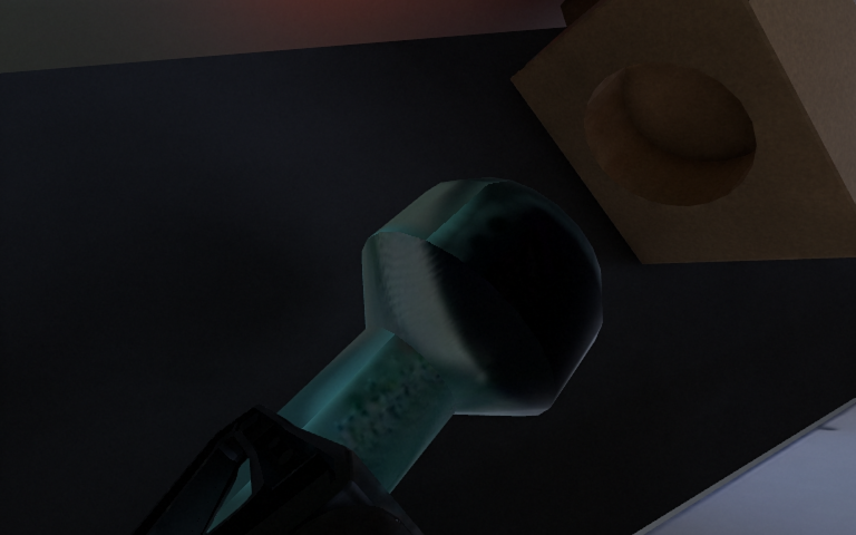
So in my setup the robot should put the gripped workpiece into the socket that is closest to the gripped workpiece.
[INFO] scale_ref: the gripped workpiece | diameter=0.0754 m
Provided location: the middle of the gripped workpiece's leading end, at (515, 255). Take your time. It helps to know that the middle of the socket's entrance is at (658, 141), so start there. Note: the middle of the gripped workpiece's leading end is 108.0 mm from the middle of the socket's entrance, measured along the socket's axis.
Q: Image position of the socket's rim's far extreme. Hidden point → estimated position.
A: (617, 184)

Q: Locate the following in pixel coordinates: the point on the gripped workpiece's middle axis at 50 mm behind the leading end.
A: (426, 351)

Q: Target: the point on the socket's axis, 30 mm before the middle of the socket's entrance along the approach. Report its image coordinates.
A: (624, 180)

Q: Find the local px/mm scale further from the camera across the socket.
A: 1.7

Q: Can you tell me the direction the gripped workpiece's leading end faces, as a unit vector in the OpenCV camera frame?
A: [0.64, -0.61, 0.47]

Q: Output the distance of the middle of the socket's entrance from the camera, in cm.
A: 24.1 cm

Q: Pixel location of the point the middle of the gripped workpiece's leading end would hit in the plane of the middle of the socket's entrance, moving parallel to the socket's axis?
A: (668, 87)

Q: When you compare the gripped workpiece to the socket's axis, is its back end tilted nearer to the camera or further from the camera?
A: Nearer

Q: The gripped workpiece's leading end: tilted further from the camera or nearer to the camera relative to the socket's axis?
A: Further

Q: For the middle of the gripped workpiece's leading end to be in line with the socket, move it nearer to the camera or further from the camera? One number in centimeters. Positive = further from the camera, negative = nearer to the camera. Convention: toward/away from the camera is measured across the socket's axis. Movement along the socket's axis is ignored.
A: 2.6

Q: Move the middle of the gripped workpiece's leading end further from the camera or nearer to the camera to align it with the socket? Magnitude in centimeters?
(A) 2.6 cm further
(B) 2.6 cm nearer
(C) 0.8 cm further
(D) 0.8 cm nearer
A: A

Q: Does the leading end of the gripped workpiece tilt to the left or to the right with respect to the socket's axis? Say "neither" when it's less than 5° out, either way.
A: neither

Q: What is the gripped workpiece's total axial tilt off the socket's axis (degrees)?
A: 12.0°

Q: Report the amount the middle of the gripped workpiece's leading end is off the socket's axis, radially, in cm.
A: 2.9 cm
